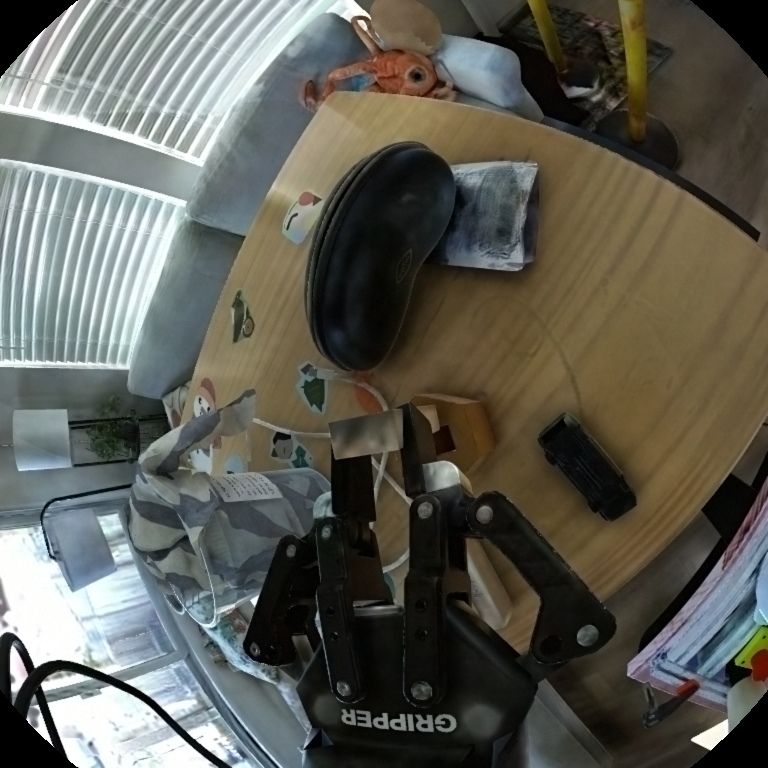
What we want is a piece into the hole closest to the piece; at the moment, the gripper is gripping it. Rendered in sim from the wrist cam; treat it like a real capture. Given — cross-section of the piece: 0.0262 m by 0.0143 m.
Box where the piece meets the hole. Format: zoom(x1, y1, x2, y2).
zoom(280, 270, 540, 530)
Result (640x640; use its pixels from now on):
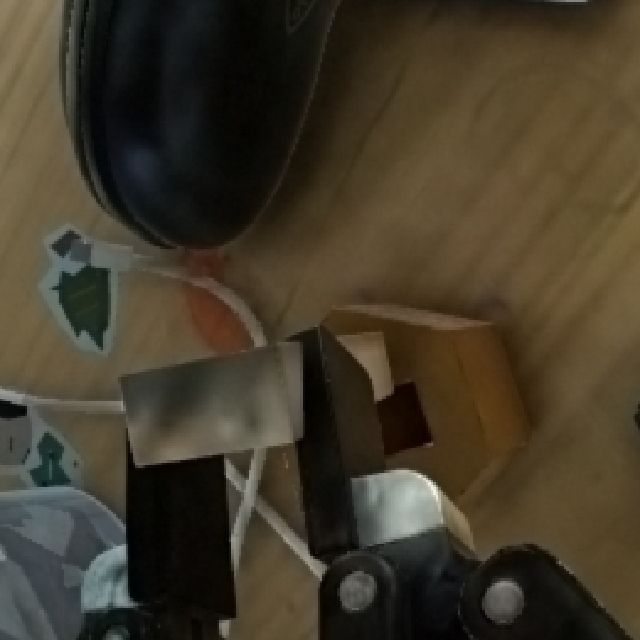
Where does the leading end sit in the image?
(334, 373)
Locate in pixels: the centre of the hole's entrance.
(371, 428)
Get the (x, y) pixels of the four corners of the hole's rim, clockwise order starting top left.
(312, 412), (412, 377), (434, 445), (332, 475)
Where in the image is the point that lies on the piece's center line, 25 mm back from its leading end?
(302, 381)
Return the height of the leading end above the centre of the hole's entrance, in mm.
6
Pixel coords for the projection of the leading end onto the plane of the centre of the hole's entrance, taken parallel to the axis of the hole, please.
(347, 370)
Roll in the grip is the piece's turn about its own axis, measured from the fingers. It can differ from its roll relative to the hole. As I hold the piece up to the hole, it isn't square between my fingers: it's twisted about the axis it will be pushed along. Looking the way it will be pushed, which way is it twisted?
Clockwise
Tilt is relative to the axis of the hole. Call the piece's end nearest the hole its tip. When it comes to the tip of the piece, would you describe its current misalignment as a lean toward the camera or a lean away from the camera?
Away
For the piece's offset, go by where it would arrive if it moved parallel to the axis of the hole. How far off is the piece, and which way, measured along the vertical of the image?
15 mm toward the top
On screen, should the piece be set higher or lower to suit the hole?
lower
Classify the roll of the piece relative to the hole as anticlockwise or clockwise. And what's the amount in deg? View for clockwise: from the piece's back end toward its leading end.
8° clockwise
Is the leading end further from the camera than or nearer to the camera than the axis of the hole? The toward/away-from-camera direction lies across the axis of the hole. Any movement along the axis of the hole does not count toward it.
further
